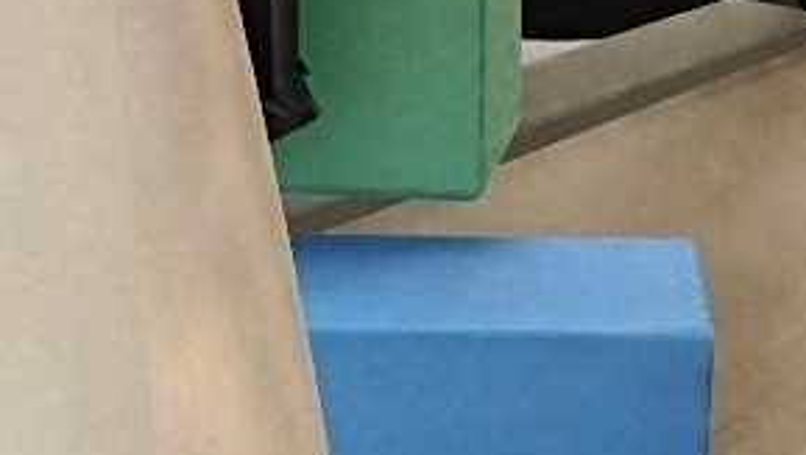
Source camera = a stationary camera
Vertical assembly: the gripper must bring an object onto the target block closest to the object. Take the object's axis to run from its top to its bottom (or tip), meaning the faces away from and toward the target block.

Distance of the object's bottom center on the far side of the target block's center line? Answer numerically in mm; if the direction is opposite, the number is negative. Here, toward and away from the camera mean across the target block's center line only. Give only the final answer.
24.5

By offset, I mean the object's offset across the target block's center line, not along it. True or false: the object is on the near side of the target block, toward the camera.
False

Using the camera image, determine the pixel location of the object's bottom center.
(231, 151)

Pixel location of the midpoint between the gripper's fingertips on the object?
(236, 83)

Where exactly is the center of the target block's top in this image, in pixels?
(416, 277)

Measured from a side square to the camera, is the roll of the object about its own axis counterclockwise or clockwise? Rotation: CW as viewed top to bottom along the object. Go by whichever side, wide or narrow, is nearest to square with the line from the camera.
clockwise

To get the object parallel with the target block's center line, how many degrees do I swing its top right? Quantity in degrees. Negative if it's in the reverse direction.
1

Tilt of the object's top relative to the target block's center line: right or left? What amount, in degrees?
left, 1 degree

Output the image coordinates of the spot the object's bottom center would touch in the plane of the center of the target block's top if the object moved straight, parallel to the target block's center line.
(232, 201)

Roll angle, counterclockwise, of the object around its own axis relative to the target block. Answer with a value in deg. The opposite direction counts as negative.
-8

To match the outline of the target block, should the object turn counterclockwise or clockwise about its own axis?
counterclockwise

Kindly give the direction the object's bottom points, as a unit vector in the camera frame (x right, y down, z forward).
[-0.06, 0.96, 0.28]

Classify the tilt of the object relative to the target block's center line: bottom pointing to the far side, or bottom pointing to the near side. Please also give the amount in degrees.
0 degrees

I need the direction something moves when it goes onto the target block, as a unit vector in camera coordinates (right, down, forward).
[-0.07, 0.96, 0.27]

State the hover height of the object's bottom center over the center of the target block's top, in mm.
5.6 mm
